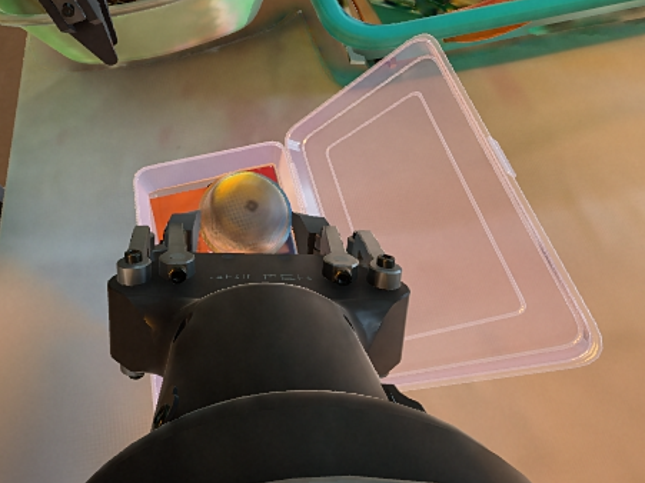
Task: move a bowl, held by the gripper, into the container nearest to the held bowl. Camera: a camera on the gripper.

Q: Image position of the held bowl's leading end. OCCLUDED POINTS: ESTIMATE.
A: (244,215)

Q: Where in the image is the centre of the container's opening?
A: (228,263)

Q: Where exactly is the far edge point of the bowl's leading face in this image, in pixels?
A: (234,172)

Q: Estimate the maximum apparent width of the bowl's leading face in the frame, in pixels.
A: 95 px

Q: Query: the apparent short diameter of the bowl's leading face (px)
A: 91 px

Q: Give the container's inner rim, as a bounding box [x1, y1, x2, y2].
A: [135, 140, 350, 428]

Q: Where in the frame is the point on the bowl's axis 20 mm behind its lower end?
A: (246,205)

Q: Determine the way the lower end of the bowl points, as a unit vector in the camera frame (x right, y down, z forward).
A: [-0.04, 0.34, 0.94]

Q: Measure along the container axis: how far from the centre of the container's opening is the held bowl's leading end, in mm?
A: Hard to tell at this size: about 0 to 23 mm. A closer look would help.

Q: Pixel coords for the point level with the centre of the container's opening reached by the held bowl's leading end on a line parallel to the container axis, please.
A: (246,223)

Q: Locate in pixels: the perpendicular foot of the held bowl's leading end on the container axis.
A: (226,257)

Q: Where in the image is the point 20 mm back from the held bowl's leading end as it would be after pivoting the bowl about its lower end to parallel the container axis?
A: (243,202)

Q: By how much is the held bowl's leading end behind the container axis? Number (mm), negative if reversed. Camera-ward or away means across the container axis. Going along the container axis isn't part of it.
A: 23

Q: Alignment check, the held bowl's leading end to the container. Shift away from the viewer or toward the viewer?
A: toward
